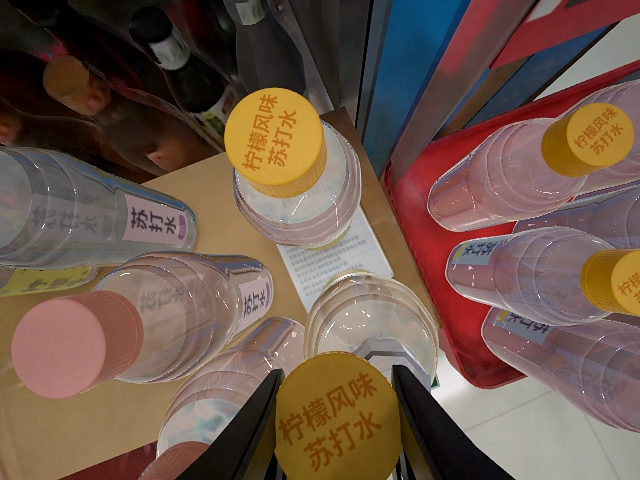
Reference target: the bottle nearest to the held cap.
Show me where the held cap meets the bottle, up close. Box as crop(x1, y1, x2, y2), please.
crop(160, 160, 480, 480)
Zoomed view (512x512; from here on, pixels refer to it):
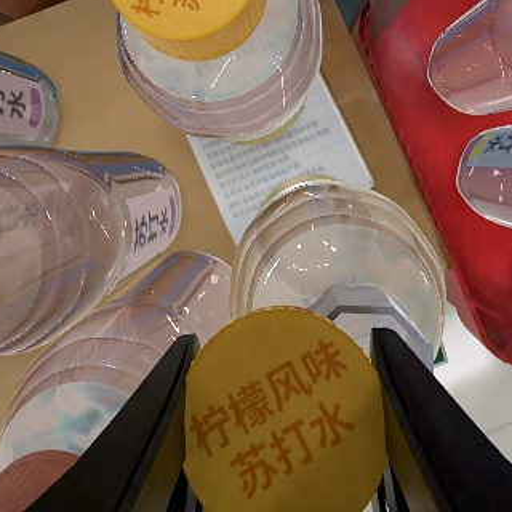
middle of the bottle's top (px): (365, 374)
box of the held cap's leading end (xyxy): [192, 305, 375, 509]
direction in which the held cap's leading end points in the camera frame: [0.06, 0.33, 0.94]
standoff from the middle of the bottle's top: 5.3 mm
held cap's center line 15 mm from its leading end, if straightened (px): (282, 448)
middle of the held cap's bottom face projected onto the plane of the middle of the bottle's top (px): (283, 388)

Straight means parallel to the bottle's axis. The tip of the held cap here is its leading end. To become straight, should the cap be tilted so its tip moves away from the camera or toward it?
It should be tilted so its tip moves toward the camera.

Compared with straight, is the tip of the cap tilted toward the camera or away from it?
The tip is tilted 16° away from the camera.

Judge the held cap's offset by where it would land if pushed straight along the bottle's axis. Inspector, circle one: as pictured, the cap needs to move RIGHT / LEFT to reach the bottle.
Right

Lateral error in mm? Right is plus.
-14.9 mm

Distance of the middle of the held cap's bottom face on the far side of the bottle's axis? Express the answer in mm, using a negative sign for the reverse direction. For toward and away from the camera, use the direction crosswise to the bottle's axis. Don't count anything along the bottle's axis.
0.3
